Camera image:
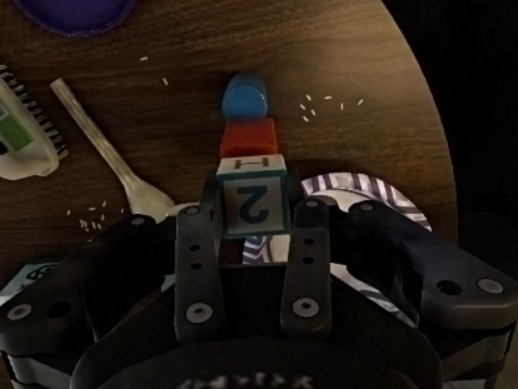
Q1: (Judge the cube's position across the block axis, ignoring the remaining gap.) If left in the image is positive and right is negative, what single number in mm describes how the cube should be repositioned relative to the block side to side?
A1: +2.4 mm
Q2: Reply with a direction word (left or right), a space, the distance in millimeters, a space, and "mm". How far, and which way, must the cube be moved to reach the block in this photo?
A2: left 2.4 mm
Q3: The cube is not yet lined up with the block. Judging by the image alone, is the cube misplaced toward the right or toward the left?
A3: Toward the right
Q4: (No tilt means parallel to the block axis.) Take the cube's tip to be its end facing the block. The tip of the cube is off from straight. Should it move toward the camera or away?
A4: toward
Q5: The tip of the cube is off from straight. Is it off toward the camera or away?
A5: away
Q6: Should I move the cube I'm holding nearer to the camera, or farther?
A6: I should move it nearer.
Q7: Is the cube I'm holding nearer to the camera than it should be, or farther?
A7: It's farther than it should be.
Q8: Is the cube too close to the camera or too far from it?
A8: Too far
